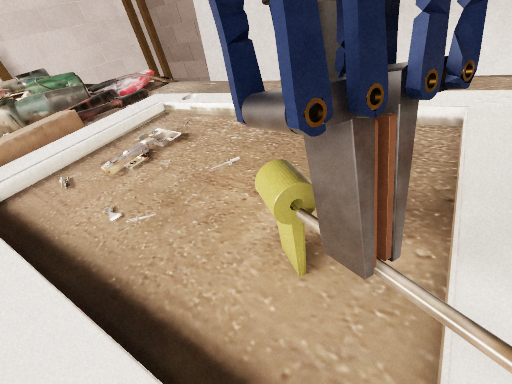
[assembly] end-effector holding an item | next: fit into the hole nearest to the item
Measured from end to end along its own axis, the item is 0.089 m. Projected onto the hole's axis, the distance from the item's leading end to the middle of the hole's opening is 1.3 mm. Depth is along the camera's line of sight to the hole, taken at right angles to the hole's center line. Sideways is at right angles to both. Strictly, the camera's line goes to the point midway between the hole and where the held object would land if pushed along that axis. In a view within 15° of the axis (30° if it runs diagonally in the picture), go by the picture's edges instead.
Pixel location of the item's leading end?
(299, 213)
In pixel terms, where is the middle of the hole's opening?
(296, 204)
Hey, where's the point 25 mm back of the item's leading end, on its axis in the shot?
(335, 237)
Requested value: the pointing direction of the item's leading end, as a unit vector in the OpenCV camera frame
[-0.49, -0.37, 0.79]
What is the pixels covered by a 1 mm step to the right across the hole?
2.0
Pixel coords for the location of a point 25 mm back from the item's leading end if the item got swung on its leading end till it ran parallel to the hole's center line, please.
(325, 245)
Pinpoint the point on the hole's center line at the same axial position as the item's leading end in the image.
(297, 206)
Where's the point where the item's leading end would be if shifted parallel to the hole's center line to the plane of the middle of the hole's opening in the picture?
(298, 211)
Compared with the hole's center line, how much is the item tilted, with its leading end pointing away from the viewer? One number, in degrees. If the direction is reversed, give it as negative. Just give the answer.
0
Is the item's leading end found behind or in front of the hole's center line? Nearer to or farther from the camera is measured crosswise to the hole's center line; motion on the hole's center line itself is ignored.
Behind
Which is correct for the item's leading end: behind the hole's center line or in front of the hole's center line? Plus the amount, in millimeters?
Behind, 5 mm
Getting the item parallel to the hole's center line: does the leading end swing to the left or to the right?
Right
